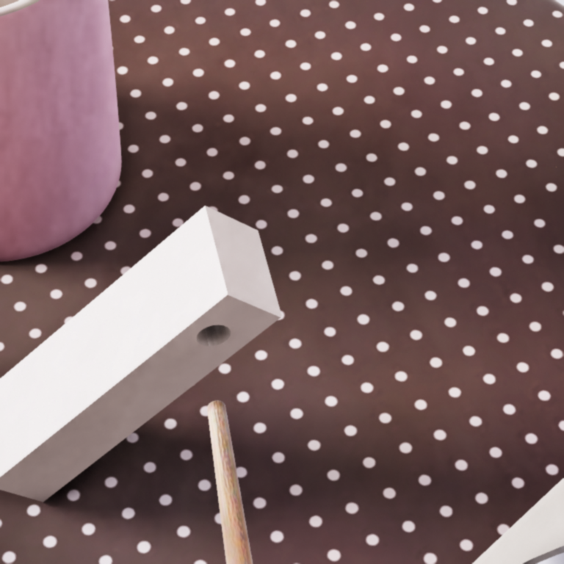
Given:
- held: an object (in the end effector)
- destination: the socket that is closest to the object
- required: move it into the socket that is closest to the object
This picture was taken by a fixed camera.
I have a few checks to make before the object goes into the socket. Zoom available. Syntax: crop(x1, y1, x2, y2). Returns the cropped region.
crop(40, 280, 290, 530)
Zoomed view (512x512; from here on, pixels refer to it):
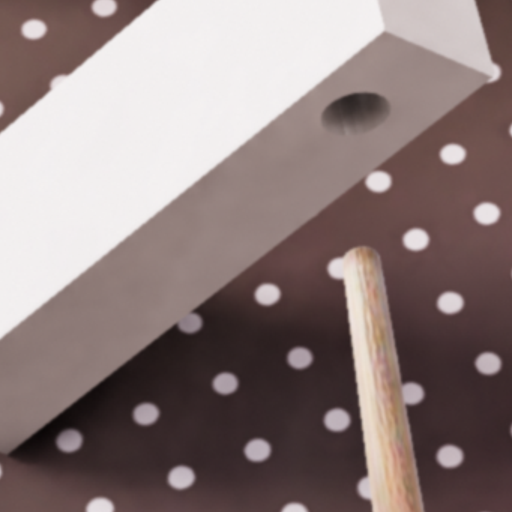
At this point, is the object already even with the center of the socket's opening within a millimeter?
No
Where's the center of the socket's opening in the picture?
(355, 114)
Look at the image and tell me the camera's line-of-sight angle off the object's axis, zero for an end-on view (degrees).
50
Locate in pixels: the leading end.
(360, 257)
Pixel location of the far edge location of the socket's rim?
(360, 134)
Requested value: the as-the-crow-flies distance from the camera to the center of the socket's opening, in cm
46.3 cm
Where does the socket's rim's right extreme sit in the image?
(390, 105)
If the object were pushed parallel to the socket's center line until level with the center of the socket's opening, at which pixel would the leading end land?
(327, 119)
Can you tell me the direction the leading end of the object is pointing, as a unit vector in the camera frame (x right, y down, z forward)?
[-0.14, -0.71, 0.69]
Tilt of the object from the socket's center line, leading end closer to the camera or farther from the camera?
Farther
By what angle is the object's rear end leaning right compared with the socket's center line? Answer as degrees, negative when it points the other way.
-4
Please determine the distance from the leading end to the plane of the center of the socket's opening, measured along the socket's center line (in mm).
21.9
